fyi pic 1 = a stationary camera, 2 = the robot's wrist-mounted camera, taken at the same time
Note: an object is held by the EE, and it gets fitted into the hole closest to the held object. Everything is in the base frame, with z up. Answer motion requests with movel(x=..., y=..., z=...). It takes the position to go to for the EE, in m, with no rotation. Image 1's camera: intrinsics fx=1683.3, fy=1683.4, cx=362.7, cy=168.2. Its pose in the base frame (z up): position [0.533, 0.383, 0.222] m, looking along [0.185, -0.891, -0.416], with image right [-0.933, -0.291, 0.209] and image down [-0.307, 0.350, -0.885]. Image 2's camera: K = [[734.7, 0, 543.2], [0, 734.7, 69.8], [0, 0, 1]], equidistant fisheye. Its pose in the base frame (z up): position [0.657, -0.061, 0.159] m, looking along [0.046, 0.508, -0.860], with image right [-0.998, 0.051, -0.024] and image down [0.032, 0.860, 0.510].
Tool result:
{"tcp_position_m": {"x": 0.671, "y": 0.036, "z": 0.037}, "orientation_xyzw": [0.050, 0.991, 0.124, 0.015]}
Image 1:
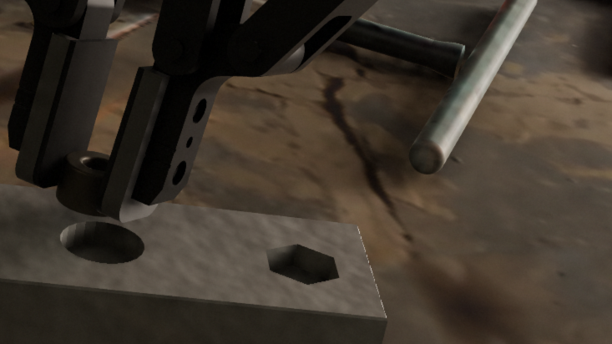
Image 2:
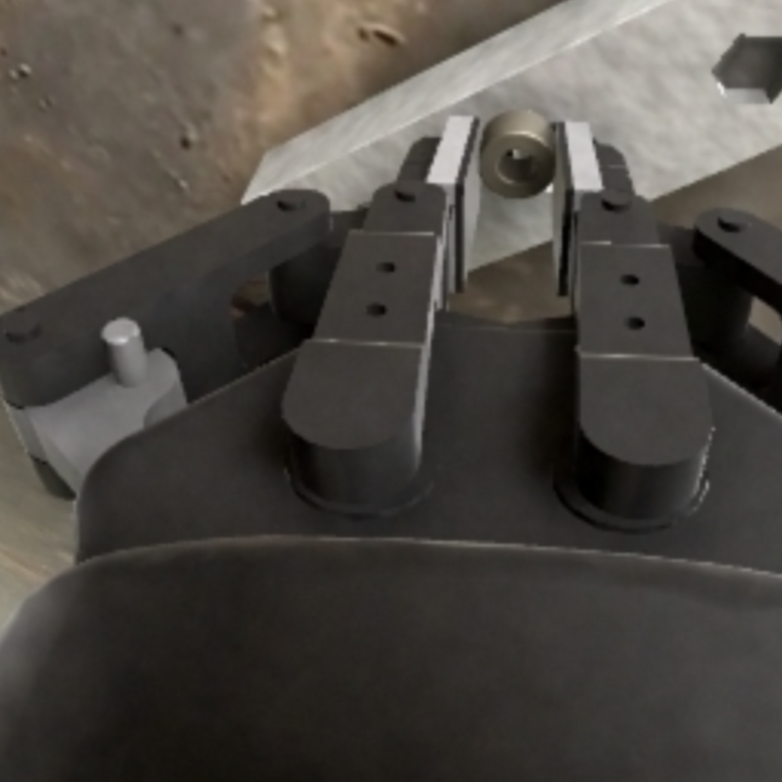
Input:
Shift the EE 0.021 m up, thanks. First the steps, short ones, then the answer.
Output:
Now at {"x": 0.671, "y": 0.036, "z": 0.037}
Move by {"x": 0.000, "y": 0.000, "z": 0.021}
x: 0.671 + 0.000 = 0.671
y: 0.036 + 0.000 = 0.036
z: 0.037 + 0.021 = 0.058
So: movel(x=0.671, y=0.036, z=0.058)
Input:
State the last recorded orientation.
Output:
[0.050, 0.991, 0.124, 0.015]
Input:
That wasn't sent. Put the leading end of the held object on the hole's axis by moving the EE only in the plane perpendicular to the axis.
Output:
movel(x=0.663, y=0.044, z=0.037)
